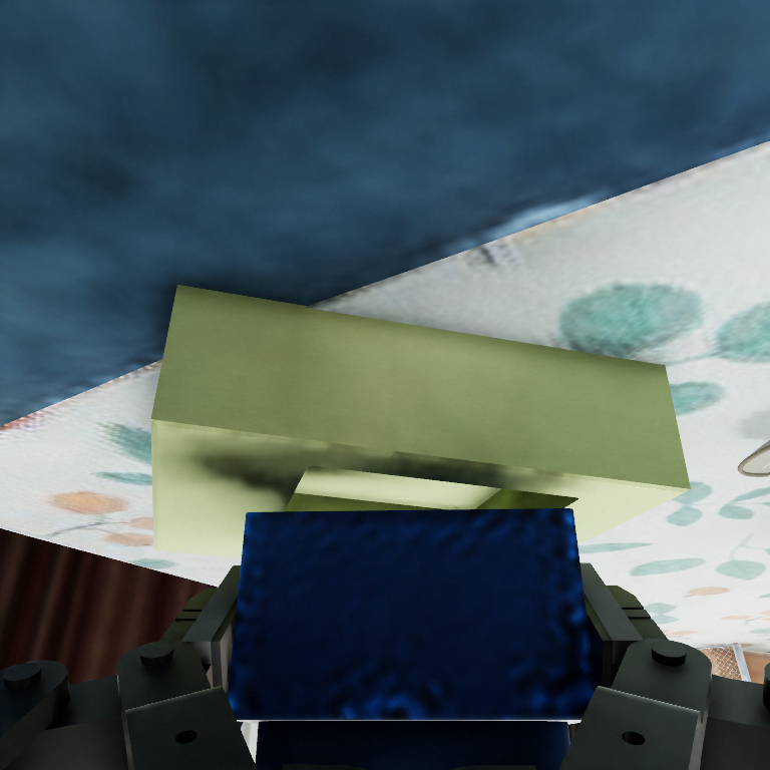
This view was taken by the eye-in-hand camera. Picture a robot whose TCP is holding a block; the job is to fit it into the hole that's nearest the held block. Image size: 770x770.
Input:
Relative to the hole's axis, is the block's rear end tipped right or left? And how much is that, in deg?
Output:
1° right

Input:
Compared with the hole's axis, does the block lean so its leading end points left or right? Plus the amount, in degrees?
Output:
1° left

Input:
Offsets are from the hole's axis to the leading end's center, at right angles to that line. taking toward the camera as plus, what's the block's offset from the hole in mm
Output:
+16.5 mm

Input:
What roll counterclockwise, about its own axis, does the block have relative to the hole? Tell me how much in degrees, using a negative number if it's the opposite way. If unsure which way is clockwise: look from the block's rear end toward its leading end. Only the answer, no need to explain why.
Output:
19

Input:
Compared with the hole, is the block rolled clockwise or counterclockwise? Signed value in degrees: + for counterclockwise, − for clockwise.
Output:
19

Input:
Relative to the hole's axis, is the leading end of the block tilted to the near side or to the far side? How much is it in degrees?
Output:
1° to the near side

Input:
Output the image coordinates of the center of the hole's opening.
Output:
[407, 523]

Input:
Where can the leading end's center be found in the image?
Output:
[410, 551]

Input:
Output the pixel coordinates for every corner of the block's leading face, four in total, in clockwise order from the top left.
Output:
[244, 512], [574, 508], [528, 579], [296, 581]

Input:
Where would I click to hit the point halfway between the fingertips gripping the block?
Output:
[410, 608]

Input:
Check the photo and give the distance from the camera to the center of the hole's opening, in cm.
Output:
18.3 cm

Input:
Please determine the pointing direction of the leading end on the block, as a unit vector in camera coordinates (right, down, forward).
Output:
[0.00, -0.88, 0.47]

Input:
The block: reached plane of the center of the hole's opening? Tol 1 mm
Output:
no

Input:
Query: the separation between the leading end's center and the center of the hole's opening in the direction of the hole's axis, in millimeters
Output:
11.8

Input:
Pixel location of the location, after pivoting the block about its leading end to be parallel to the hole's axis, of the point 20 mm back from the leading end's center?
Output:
[410, 642]

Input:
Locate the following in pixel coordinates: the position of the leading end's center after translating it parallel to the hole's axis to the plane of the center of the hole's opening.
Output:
[409, 502]
